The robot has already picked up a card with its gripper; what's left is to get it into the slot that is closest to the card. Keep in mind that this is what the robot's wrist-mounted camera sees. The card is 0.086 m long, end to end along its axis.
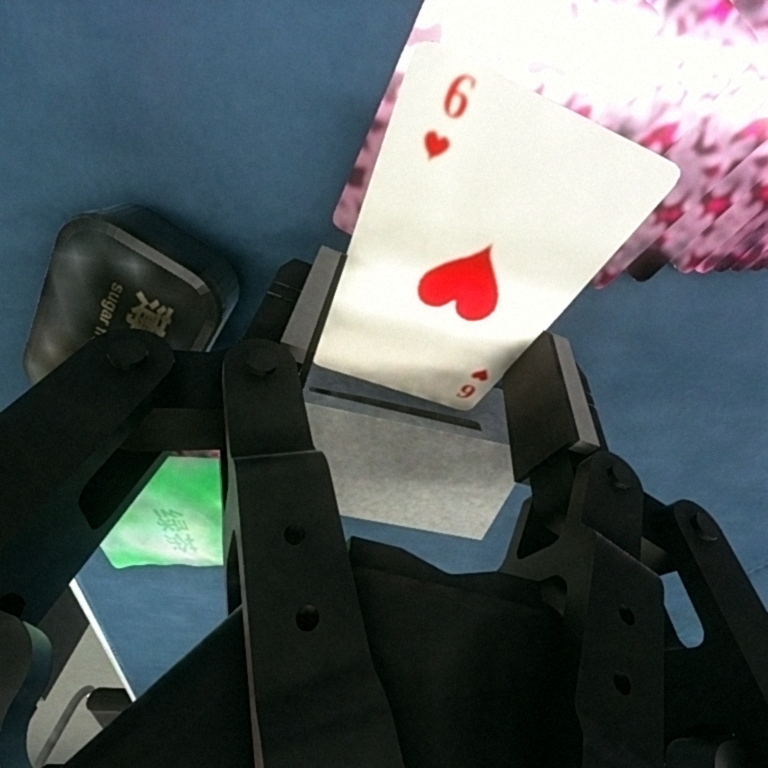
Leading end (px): [392, 388]
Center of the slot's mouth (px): [396, 407]
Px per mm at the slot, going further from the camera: 1.7
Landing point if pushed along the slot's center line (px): [387, 403]
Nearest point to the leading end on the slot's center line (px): [401, 391]
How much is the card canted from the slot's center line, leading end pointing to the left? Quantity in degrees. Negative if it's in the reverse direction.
+9
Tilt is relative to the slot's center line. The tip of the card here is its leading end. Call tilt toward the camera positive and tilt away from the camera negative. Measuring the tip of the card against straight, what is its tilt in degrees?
-15°
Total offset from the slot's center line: 3 mm
